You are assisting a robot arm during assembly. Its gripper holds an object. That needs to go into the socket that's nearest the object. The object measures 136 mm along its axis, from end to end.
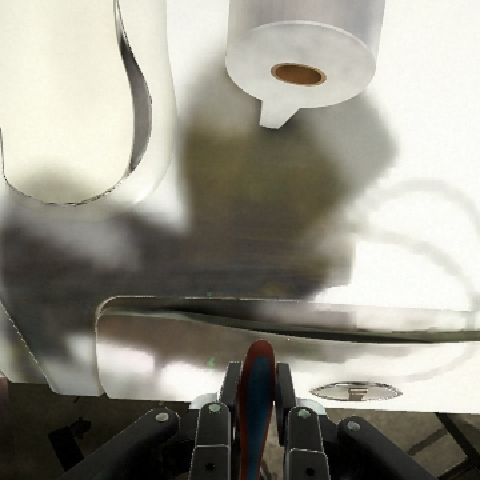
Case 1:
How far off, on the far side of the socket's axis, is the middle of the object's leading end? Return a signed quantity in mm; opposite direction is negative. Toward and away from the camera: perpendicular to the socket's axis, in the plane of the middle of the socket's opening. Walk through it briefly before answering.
Leading end at [262, 339], socket at [298, 75]
Gap along the axis ≈ 137.7 mm
Pushed straight in, it lands at [291, 60]
Its miss has a component of 13.6 px nearer to the camera
Scale that way ≈ 1.17 px/mm
Offset = 13.6 / 1.17 = 11.6 mm
Final answer: -11.6

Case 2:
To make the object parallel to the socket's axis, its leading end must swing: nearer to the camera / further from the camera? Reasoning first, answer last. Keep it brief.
If it were straight, the object would be seen about 106° from end-on
It's seen about 91° from end-on
Its tail end leans 106 - 91 = 15° nearer to the camera, so its leading end points further from the camera
Final answer: nearer

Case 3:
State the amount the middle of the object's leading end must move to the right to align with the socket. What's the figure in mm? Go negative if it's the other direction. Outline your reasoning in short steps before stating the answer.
Leading end at [262, 339], socket at [298, 75]
Gap along the axis ≈ 137.7 mm
Pushed straight in, it lands at [291, 60]
Its miss has a component of 8.4 px to the left
Scale that way ≈ 2.03 px/mm
Offset = 8.4 / 2.03 = 4.1 mm
Final answer: 4.1
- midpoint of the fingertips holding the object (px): [258, 377]
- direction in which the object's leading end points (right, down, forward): [0.10, -0.99, 0.09]
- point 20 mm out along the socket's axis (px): [293, 117]
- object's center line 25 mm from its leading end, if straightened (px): [257, 382]
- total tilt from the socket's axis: 15°
